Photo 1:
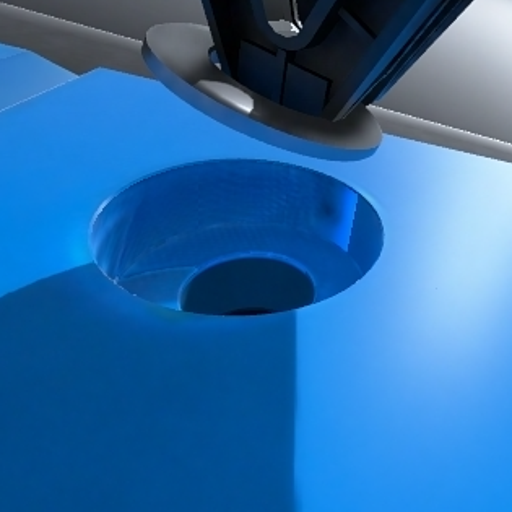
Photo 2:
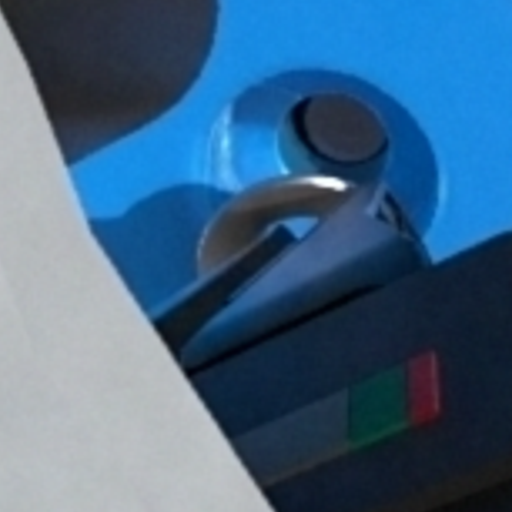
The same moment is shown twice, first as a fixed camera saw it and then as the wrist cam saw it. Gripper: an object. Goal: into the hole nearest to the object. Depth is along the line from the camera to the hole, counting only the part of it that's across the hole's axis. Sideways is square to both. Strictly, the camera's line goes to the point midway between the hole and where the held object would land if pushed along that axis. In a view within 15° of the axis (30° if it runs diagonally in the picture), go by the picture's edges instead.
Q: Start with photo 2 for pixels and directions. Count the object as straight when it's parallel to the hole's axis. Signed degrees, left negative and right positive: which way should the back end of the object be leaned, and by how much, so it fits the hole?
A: -17°

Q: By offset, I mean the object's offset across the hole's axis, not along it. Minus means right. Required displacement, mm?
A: 0.9 mm

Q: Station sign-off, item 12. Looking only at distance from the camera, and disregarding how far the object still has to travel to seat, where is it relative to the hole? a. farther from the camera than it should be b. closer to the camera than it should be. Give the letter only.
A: a

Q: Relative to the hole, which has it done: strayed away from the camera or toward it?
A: away

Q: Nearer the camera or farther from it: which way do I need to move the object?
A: Nearer the camera.
